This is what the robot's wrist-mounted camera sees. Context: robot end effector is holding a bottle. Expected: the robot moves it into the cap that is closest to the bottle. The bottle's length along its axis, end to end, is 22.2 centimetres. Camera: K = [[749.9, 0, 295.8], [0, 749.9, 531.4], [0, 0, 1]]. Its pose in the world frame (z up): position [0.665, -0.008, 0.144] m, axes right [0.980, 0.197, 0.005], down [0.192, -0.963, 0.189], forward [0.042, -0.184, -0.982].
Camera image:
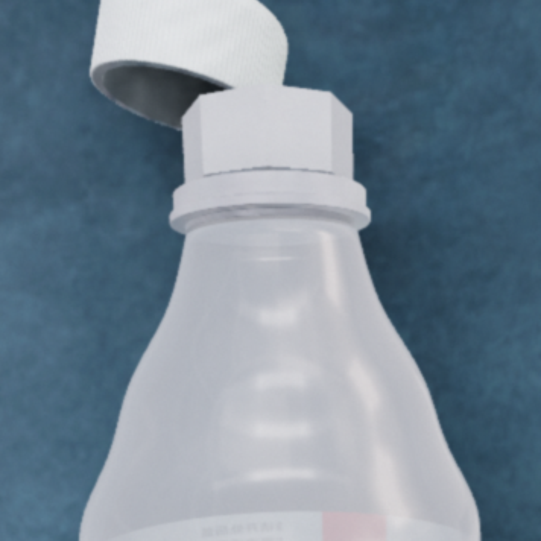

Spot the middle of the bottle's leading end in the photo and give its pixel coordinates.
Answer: (267, 115)

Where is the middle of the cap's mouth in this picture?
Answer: (184, 103)

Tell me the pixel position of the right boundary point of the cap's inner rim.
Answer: (264, 125)

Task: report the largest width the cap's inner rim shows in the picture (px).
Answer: 169 px

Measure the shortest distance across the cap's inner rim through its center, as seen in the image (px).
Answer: 52 px

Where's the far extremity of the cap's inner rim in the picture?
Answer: (184, 128)

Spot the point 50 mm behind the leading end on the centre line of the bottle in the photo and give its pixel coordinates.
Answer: (276, 437)

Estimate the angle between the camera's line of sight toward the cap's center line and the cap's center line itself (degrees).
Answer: 73°

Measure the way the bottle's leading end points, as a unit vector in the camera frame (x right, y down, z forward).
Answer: [-0.02, -0.98, -0.21]

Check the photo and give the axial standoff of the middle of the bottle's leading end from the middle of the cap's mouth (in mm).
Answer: 3.0 mm

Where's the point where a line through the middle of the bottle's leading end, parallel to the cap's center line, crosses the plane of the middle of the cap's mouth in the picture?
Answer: (270, 94)

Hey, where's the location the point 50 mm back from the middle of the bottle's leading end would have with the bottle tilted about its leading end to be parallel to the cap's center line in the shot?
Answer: (210, 431)

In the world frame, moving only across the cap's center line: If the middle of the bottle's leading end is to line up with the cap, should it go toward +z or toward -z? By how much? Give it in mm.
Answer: -z, 13.1 mm

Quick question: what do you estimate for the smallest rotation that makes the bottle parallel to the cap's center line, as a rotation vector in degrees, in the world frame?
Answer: [-1, 0, -13]

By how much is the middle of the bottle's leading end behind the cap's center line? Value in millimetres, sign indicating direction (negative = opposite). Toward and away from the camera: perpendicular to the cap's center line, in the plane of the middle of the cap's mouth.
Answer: -15.2

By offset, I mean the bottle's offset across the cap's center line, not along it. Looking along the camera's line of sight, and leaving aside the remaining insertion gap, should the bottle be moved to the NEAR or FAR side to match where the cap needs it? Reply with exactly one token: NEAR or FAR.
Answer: FAR

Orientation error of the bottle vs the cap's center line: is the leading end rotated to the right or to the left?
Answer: left

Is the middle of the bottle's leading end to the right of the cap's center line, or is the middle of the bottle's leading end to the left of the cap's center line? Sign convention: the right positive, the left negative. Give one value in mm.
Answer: 13.3

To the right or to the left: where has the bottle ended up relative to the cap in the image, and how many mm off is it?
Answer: To the right, 13.3 mm
